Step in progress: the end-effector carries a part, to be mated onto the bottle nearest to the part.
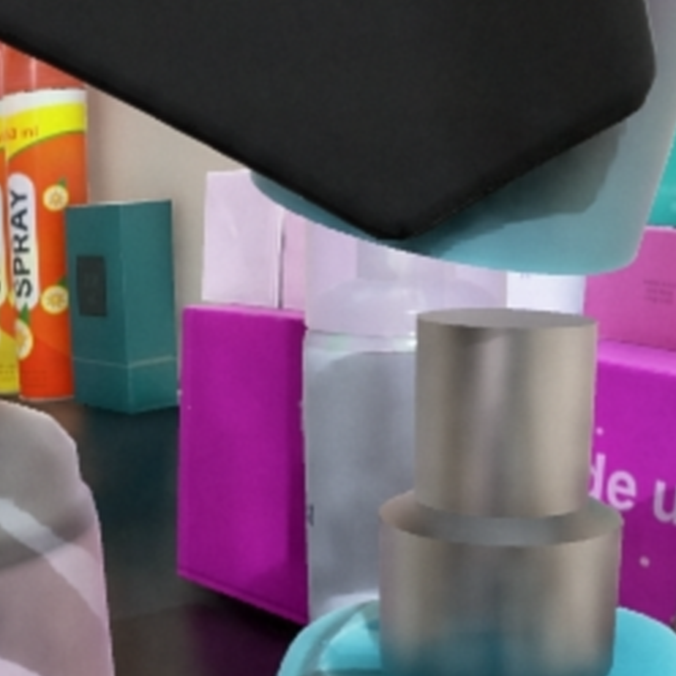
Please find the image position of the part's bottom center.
(445, 200)
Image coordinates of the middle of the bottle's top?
(506, 317)
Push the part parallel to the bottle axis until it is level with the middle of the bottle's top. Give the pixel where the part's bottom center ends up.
(444, 316)
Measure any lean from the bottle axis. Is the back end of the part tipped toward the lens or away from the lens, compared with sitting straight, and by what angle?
Toward the lens, 14.3°
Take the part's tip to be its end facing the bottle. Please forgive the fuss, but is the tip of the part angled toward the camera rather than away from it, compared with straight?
No
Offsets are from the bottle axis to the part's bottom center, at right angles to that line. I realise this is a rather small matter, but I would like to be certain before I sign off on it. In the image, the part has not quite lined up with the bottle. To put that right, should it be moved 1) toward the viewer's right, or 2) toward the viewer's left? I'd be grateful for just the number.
1
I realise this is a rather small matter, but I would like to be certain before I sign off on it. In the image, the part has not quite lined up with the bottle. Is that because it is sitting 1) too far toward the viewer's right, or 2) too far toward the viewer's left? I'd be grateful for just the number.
2
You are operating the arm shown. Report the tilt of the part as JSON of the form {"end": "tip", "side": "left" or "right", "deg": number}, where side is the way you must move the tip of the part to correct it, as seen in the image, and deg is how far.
{"end": "tip", "side": "right", "deg": 12.4}
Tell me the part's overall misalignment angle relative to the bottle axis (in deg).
18.8°
